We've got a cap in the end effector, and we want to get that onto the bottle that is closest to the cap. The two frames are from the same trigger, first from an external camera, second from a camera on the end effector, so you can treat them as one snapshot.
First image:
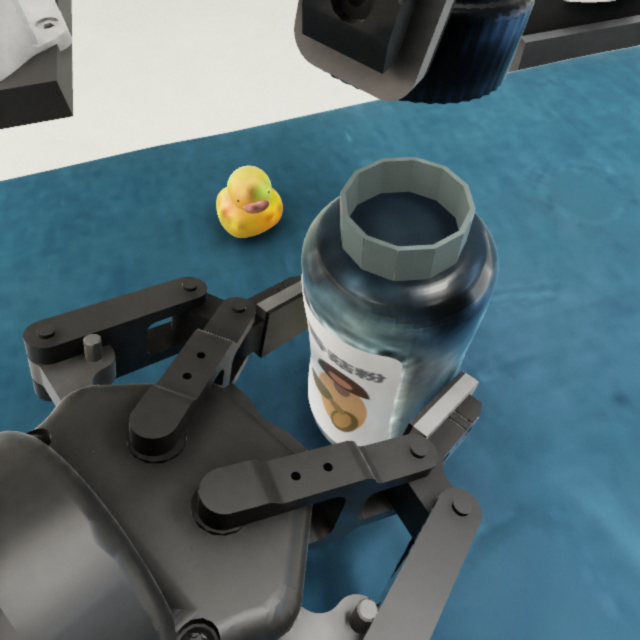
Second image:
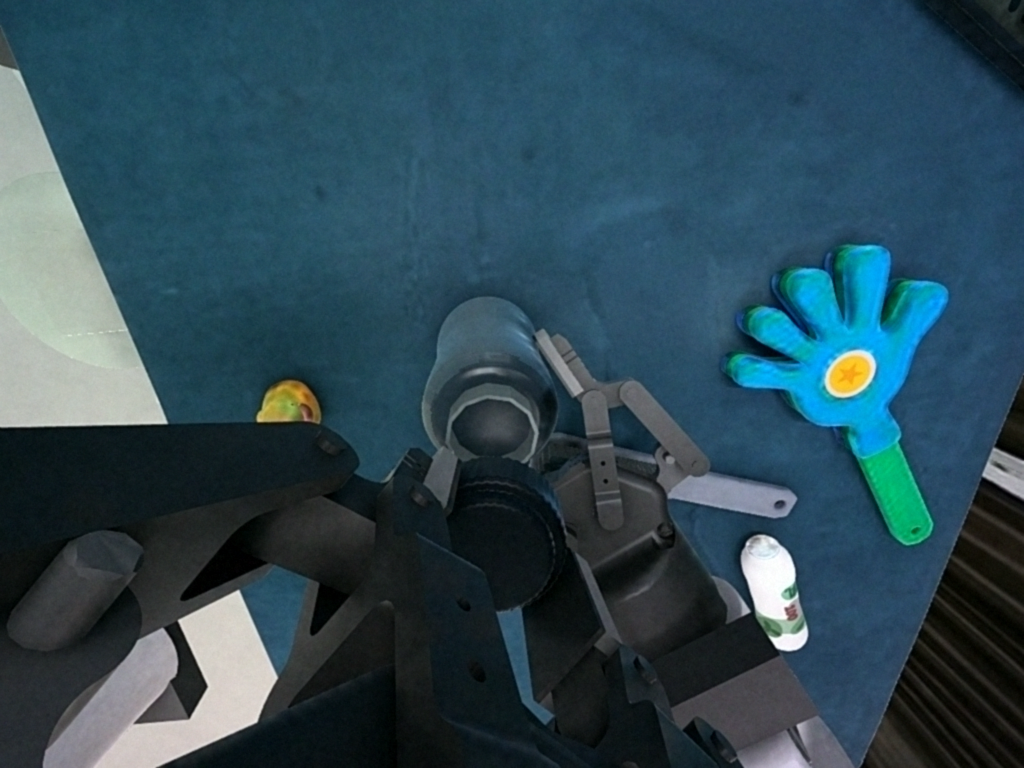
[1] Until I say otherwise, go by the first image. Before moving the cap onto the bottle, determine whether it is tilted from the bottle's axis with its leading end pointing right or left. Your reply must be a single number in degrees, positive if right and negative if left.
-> -7
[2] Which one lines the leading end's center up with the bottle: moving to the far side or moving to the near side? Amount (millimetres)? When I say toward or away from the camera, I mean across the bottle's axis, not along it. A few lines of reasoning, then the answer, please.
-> The first image: leading end at (403, 53), bottle at (406, 199)
The second image: leading end at (493, 519), bottle at (491, 437)
Let g be the gap along the axis, d the offset away from the first image's camera, and s the offset to the right in the first image
s ≈ -5.0 mm
In the first image it looks 28.5 mm out along the axis: 0.73 g + 0.68 d + 0.02 s = 28.5
In the second image it looks -0.2 mm across the axis (right is positive): -0.92 d + 0.39 s = -0.2
Solving: g = 40.9 mm, d = -1.9 mm
Answer: far side, 1.9 mm
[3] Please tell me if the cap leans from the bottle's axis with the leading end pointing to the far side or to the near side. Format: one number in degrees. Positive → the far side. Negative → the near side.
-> -8
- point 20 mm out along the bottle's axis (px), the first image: (416, 136)
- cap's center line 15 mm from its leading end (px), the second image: (489, 548)
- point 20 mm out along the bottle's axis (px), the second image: (492, 466)
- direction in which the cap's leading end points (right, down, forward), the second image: [0.03, -0.22, 0.98]
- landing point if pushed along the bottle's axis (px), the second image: (491, 449)
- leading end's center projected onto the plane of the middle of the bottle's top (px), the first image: (387, 203)
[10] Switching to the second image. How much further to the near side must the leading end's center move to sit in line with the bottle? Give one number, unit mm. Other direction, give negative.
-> 5.4
